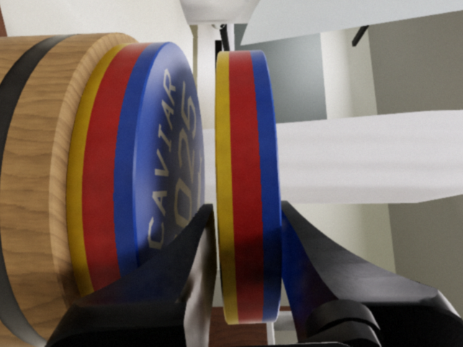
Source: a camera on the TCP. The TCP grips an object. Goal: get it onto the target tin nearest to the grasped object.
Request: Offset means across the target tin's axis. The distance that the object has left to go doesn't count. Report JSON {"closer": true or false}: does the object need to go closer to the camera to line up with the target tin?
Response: {"closer": true}

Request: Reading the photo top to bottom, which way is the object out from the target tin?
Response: Toward the bottom

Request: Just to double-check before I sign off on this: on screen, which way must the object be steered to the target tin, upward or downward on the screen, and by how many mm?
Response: Upward, 1 mm

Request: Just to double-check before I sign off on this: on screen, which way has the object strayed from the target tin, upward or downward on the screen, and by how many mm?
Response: Downward, 1 mm

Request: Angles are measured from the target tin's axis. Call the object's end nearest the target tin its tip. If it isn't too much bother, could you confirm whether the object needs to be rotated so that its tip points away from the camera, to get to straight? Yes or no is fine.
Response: Yes

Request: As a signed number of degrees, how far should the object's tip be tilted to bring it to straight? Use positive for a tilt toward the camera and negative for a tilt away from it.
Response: -2°

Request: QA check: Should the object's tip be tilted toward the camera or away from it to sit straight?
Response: The tip should be tilted 2° away from the camera.
